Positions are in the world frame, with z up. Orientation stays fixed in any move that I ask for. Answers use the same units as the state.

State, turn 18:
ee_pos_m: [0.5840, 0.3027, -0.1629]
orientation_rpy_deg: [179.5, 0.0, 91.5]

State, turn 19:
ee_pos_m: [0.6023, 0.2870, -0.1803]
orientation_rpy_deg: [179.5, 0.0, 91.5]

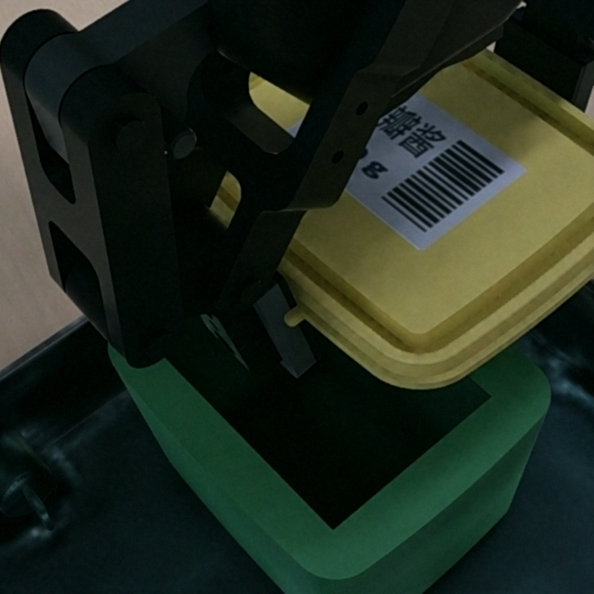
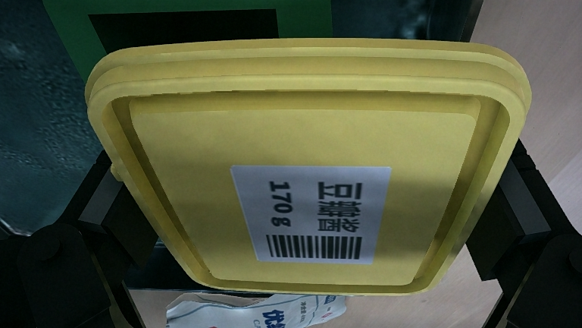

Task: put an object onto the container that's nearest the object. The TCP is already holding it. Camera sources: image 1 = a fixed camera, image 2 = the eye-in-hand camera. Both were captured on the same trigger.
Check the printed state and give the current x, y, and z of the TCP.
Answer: [0.6023, 0.2870, -0.1803]

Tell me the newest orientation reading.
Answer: [179.5, 0.0, 91.5]

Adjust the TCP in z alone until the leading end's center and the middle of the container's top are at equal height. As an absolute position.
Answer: [0.6023, 0.2870, -0.2151]

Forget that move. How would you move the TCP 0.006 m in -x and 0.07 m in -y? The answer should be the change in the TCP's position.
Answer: [-0.0060, -0.0700, 0.0000]

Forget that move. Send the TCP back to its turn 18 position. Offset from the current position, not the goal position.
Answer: [-0.0183, 0.0157, 0.0174]
